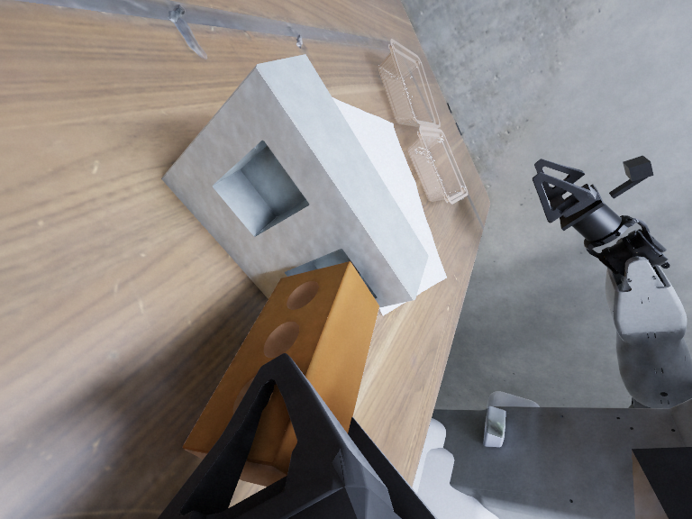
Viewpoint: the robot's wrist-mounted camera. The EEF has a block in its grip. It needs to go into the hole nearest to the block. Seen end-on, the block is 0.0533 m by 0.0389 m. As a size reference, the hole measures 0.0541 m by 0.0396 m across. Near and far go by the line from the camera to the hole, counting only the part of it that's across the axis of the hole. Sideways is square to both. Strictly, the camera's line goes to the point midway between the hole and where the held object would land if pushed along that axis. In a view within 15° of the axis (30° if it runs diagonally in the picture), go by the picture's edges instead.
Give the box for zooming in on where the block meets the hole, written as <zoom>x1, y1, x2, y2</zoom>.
<zoom>140, 199, 460, 519</zoom>
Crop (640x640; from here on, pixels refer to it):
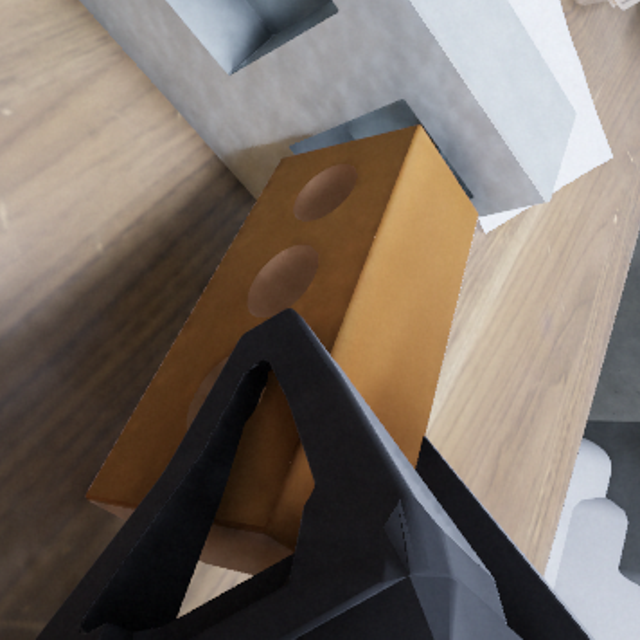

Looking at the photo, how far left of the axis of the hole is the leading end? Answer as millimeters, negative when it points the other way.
-2.8

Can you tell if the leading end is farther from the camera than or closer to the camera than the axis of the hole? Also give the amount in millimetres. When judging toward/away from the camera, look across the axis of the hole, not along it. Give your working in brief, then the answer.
Leading end at (378, 184), hole at (376, 170)
Gap along the axis ≈ 6.8 mm
Pushed straight in, it lands at (387, 170)
Its miss has a component of 6.4 px closer to the camera
Scale that way ≈ 2.03 px/mm
Offset = 6.4 / 2.03 = 3.2 mm
=> Closer, 3.2 mm

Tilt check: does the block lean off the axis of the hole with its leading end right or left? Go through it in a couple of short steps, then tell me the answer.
Leading end at (378, 184)
50 mm back along its center line: (320, 328)
If it were straight, that would be at (297, 313)
The difference has a component of 27.5 px right
At about 3.92 px/mm, that's 27.5 / 3.92 = 7.0 mm
Its back end leans asin(7.0 / 50) = 8° that way, so its leading end points left
=> Left

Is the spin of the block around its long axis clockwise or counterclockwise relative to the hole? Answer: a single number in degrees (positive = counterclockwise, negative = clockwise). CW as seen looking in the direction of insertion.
-8

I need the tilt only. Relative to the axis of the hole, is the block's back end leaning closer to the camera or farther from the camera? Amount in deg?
Farther, 1°

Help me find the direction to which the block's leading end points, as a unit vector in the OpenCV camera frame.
[0.26, -0.67, 0.70]
